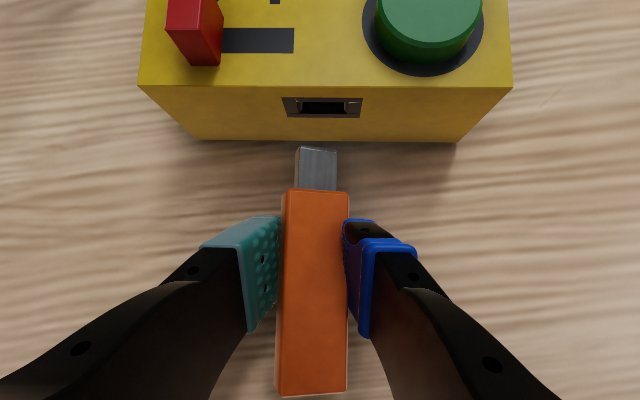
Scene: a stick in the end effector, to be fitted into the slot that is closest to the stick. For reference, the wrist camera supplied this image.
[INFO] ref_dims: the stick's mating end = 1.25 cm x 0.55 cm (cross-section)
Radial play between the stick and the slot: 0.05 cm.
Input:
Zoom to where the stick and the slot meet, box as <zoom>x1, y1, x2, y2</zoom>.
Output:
<zoom>150, 40, 420, 310</zoom>
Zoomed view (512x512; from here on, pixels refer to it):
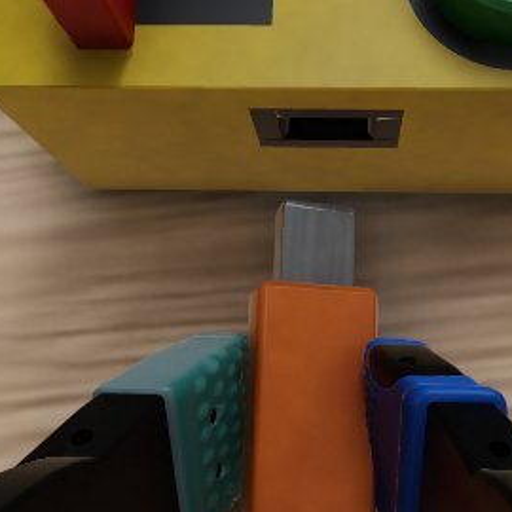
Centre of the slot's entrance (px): [327, 129]
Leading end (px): [315, 205]
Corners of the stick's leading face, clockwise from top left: [282, 196], [356, 205], [346, 213], [275, 206]
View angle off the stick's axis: 73°
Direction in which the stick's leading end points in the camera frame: [0.02, -0.99, 0.16]
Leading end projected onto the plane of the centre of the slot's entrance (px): [317, 139]
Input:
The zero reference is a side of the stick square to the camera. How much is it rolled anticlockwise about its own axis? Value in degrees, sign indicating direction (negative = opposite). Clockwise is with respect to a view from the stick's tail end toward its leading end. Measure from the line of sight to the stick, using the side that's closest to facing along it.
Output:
-15
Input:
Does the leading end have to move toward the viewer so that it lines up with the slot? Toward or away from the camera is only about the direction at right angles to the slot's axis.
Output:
Yes
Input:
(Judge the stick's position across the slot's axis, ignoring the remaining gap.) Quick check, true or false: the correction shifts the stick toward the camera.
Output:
True
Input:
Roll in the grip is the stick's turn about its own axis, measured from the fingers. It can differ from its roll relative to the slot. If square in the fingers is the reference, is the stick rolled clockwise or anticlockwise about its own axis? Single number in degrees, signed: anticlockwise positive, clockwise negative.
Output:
-18
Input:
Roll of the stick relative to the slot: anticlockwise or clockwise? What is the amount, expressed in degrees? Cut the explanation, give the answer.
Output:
Clockwise, 18°
